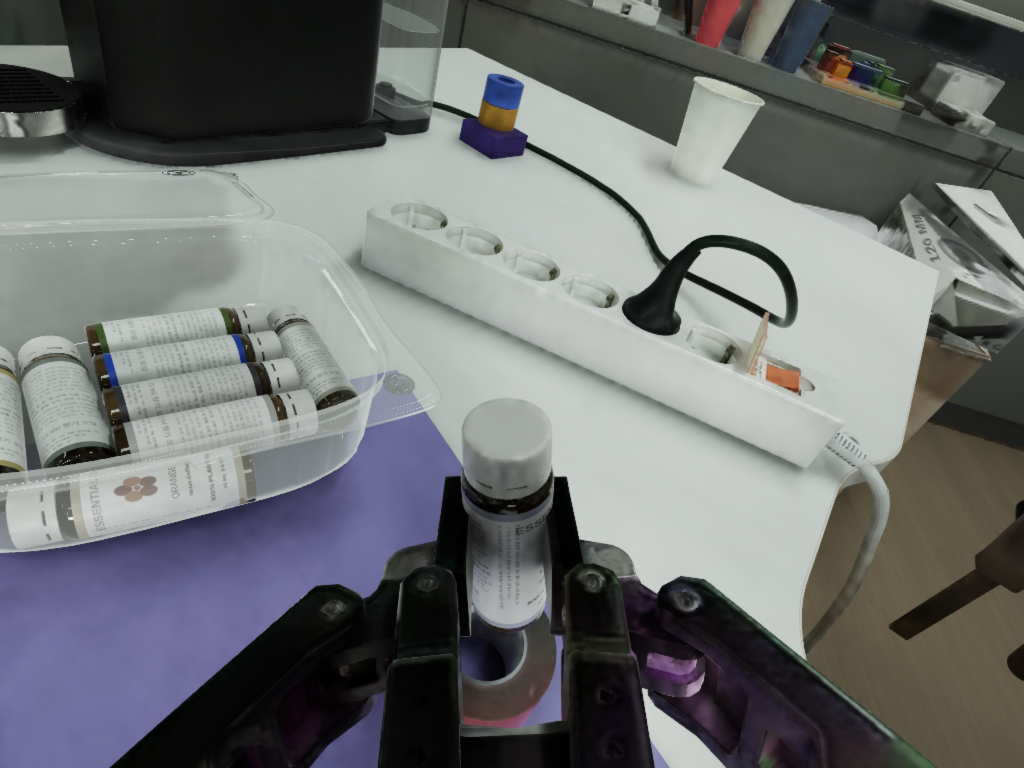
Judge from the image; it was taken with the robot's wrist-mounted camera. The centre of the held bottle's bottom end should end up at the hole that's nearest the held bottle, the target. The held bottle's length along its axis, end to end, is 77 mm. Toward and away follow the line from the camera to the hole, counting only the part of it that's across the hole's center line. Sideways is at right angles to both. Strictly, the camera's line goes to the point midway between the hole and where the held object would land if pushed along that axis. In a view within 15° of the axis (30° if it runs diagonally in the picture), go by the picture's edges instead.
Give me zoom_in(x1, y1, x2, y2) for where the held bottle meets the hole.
zoom_in(360, 330, 760, 730)
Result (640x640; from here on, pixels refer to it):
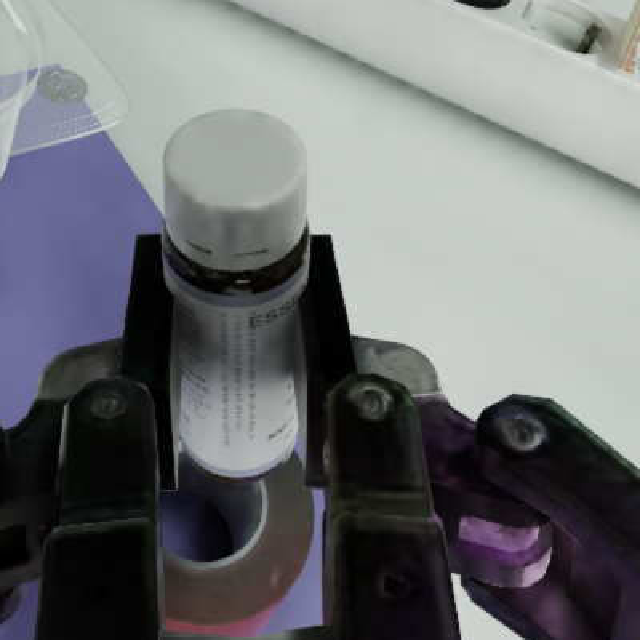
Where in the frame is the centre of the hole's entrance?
(202, 497)
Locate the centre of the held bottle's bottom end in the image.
(238, 430)
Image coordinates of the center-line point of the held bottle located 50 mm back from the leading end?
(236, 271)
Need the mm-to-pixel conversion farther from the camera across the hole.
4.4
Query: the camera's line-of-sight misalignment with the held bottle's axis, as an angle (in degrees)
29°
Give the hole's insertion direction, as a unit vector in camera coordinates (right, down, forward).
[-0.25, 0.74, 0.62]
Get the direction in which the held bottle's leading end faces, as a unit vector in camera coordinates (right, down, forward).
[0.00, 0.76, 0.65]
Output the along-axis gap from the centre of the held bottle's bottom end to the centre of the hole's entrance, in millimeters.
27.7 mm
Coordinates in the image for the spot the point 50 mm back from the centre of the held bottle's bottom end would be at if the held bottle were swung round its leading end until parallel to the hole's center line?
(314, 275)
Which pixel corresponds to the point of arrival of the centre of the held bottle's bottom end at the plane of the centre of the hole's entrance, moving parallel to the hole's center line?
(206, 495)
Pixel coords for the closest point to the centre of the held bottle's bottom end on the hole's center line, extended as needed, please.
(234, 432)
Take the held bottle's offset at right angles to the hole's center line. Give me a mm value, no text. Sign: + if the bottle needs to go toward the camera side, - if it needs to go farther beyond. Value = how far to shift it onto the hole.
0.8
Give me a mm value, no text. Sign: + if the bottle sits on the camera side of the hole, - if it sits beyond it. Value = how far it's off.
-0.8
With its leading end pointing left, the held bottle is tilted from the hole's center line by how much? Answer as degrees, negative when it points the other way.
-13
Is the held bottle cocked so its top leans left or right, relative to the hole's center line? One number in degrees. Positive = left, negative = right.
13
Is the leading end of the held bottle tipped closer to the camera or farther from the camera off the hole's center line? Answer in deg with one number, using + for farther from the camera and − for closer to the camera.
6
